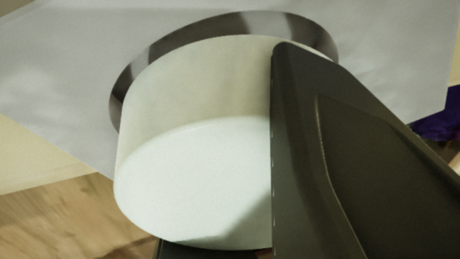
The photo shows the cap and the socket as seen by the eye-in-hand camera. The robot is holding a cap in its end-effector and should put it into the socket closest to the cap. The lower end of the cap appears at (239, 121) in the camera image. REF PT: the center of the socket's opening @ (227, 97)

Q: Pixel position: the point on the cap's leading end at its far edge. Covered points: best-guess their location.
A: (254, 180)

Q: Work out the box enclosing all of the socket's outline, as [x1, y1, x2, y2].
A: [108, 10, 338, 156]

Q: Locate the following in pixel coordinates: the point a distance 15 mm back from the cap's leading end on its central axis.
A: (243, 189)

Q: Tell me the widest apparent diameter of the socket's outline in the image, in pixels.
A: 237 px

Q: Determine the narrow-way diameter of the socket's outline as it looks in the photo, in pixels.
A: 134 px

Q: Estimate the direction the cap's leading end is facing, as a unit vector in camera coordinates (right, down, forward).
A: [-0.04, -0.79, 0.61]

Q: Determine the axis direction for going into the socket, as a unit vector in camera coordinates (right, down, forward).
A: [-0.25, -0.83, 0.49]

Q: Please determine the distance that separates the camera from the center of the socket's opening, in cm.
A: 9.4 cm

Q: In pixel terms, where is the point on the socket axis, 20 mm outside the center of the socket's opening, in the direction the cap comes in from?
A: (255, 186)

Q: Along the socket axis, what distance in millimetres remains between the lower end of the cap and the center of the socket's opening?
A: 6.5 mm

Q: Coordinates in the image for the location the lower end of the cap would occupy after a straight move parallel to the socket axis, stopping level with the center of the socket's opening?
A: (230, 95)

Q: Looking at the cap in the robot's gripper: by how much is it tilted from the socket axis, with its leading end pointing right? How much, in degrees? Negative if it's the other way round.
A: 11

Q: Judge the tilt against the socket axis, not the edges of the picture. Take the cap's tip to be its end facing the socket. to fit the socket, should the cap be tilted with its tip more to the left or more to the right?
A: left

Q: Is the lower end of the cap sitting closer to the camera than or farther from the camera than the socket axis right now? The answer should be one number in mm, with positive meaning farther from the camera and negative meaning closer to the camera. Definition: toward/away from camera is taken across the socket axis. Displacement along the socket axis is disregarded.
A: -0.4

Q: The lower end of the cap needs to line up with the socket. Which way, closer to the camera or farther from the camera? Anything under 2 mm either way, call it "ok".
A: ok

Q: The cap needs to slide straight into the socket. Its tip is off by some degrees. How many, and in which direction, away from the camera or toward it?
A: 9 degrees, away from the camera.

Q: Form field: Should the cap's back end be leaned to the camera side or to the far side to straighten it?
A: The back end should be leaned 9° to the far side.

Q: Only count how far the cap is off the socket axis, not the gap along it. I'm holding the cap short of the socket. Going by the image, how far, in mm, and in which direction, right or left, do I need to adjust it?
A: 0.8 mm, left
